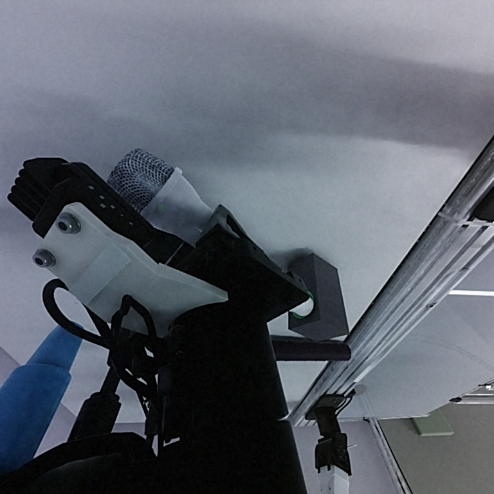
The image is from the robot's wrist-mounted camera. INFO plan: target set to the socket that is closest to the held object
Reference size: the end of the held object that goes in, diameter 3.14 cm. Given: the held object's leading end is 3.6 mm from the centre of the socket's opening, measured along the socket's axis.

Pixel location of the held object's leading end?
(304, 306)

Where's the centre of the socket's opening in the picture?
(302, 304)

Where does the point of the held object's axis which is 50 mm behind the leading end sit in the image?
(279, 287)

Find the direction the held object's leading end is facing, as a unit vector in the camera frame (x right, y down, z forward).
[0.68, 0.55, 0.48]

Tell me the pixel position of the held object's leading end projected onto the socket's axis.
(300, 303)

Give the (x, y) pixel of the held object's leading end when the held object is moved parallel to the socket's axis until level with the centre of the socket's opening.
(306, 307)

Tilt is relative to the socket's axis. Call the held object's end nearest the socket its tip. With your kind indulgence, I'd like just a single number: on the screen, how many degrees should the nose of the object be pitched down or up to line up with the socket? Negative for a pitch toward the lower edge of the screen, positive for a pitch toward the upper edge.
+7°

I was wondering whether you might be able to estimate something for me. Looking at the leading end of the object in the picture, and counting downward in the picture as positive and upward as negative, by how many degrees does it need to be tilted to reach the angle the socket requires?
-7°

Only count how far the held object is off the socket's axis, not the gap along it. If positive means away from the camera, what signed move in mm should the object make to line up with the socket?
+9.2 mm

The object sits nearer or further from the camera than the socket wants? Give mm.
Nearer, 9.2 mm.

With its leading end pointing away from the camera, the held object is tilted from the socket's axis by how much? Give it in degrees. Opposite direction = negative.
6
